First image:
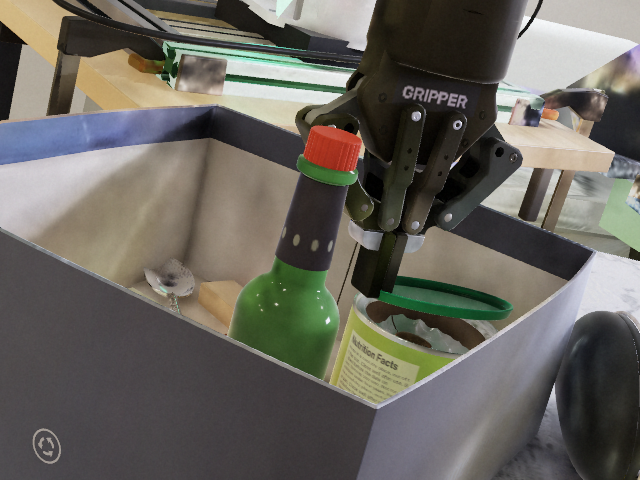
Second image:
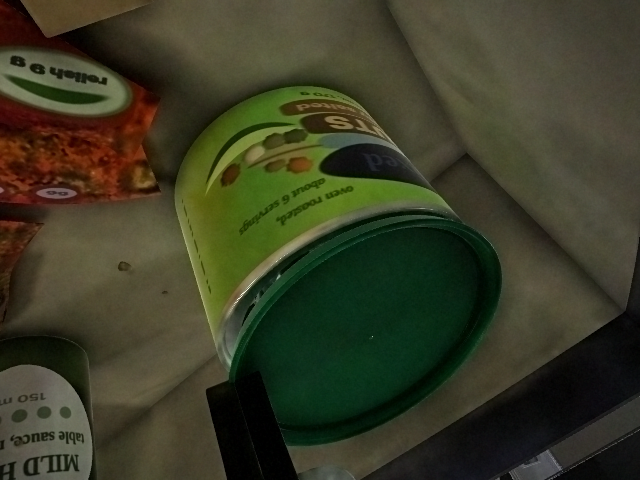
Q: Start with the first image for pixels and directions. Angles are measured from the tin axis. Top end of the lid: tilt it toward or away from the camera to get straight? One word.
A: toward

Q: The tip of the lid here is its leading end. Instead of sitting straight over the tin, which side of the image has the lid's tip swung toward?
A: Right

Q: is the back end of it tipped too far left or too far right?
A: left

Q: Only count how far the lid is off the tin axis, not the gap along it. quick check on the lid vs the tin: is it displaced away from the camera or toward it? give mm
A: away from the camera, 1.1 mm

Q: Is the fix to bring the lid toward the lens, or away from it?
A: Toward the lens, 1.1 mm.
